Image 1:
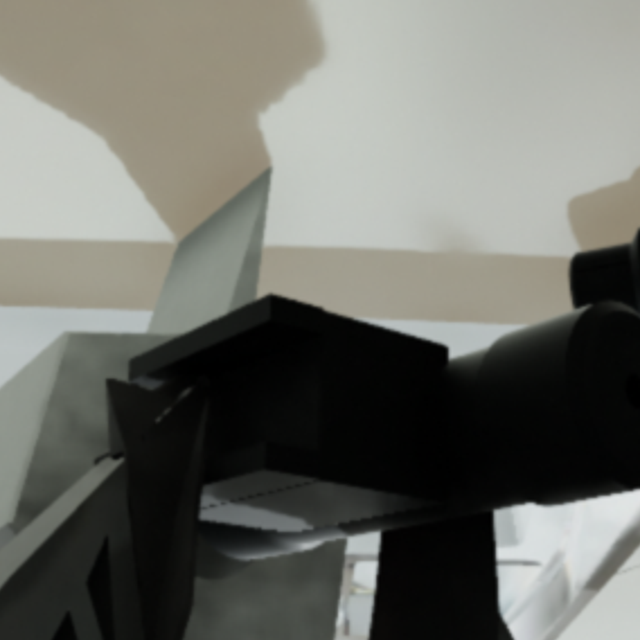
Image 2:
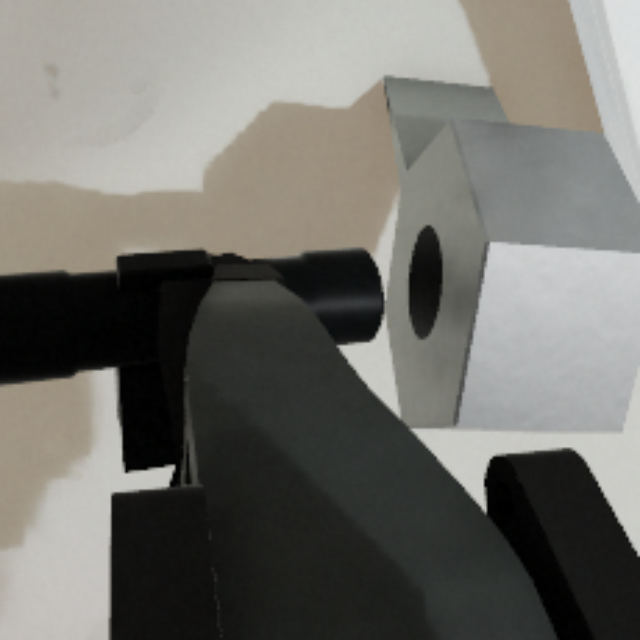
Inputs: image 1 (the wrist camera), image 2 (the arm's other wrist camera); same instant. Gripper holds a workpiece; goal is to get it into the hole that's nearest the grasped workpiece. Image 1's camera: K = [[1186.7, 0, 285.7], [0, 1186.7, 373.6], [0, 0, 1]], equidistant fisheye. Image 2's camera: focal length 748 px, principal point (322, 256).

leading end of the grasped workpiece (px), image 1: (237, 493)
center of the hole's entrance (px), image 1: (202, 505)
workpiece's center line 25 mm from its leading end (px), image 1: (360, 462)
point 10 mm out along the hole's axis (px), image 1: (245, 481)
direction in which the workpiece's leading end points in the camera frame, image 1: [-0.59, 0.22, 0.78]
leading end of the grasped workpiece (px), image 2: (368, 294)
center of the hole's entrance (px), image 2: (424, 282)
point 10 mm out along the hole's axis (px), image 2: (371, 278)
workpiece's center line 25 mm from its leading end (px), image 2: (233, 307)
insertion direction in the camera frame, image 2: [0.99, 0.07, 0.16]
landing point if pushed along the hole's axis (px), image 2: (424, 297)
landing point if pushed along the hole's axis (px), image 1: (191, 518)
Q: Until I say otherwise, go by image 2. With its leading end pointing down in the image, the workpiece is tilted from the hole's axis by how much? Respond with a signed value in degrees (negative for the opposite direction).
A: -8.5
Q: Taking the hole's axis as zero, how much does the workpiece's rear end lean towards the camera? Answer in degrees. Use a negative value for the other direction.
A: +8.4
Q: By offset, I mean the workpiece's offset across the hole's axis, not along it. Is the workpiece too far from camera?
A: No
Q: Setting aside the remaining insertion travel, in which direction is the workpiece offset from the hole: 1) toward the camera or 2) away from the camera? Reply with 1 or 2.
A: 1
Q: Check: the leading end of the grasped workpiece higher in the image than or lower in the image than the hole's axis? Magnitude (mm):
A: 3 mm lower
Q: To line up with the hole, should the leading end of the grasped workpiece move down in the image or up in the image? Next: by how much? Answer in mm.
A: 3 mm up
